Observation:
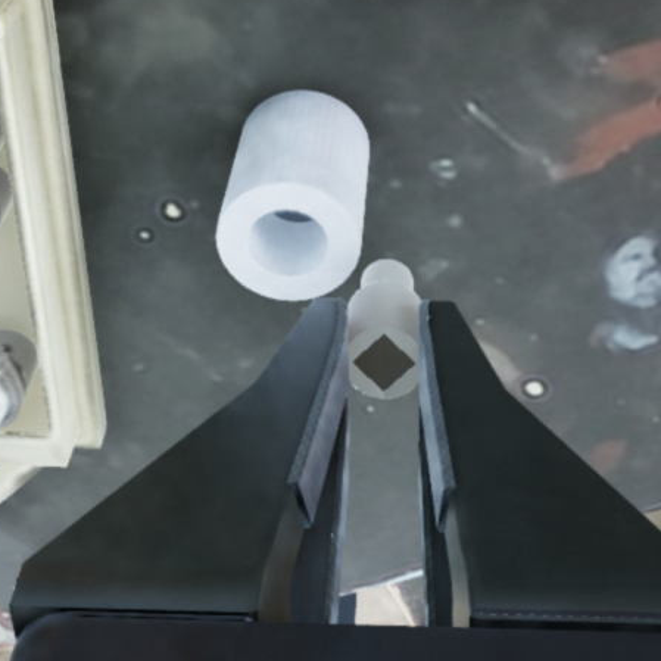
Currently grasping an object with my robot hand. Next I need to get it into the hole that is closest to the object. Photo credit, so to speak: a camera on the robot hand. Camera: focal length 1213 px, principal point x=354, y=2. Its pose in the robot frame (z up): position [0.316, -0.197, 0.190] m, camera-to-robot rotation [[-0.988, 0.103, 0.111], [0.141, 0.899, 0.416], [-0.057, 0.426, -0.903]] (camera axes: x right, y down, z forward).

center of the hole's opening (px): x=287, y=243
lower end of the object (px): x=387, y=281
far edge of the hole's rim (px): x=285, y=275
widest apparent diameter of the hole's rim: 81 px
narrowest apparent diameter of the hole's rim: 66 px
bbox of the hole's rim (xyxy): [247, 209, 328, 276]
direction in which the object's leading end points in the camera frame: [0.05, -0.23, 0.97]
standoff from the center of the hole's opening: 3.7 mm
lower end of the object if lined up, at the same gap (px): x=285, y=257
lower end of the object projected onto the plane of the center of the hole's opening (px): x=388, y=267
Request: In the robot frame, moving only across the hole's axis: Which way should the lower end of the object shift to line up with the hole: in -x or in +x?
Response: +x
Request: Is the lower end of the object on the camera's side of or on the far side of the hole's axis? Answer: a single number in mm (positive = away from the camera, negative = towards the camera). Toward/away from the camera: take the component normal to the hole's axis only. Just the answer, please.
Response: 2.5
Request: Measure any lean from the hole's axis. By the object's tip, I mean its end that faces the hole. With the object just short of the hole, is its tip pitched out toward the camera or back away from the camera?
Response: Back away from the camera
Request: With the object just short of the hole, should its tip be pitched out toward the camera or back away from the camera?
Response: Out toward the camera
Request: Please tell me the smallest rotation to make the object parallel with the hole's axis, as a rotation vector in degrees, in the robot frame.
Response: [-12, 2, 0]
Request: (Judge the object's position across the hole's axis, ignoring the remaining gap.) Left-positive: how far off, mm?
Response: -16.7 mm
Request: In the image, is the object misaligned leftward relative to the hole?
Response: No
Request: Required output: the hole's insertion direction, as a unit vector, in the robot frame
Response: [0.00, 0.00, -1.00]
